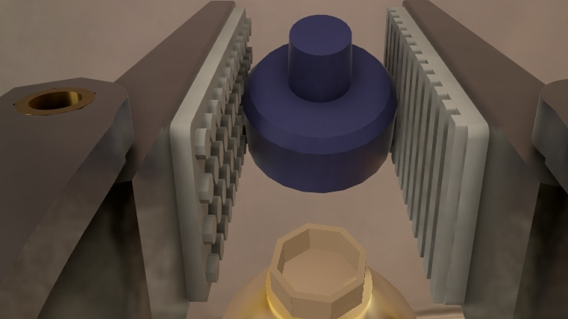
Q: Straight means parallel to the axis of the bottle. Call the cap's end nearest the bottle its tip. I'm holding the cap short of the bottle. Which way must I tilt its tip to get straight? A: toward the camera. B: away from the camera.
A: A
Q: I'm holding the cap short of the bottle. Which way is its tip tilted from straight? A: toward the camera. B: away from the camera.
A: B
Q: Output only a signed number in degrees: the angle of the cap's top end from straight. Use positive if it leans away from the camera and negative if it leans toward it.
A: -10
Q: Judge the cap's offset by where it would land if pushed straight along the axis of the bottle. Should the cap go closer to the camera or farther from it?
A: Closer
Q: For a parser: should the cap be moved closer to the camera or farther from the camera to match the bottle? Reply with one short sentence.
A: It should be moved closer to the camera.
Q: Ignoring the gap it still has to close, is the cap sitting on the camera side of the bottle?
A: No
